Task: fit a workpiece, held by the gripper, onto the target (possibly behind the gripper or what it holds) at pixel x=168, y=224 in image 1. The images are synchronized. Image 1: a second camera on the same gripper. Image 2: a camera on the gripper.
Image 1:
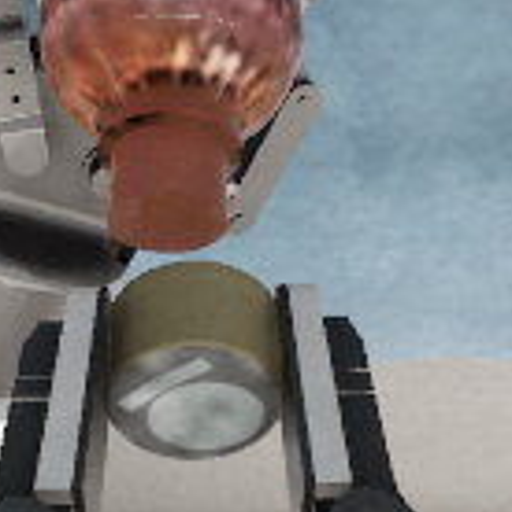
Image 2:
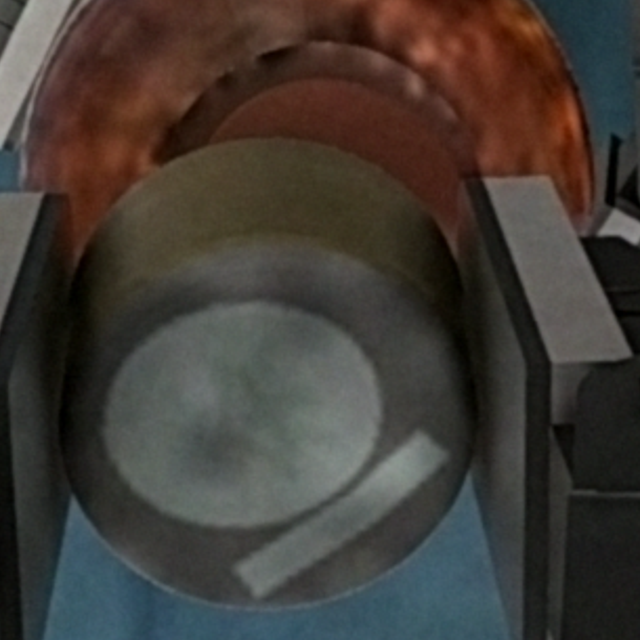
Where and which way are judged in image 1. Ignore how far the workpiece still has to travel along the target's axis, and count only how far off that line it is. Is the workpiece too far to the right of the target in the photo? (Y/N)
Y
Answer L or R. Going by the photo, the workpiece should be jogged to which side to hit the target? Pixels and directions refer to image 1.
L
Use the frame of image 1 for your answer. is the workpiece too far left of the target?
no
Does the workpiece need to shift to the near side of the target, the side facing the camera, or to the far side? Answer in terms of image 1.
far
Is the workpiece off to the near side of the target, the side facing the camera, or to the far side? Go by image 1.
near
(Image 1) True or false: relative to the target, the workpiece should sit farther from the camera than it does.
True
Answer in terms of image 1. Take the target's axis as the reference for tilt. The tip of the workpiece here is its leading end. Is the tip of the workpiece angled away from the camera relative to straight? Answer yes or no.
yes
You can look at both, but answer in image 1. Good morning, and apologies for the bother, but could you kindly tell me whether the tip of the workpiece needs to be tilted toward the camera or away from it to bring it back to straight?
Toward
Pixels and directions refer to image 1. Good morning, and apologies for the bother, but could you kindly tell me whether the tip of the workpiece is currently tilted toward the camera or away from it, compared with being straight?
Away
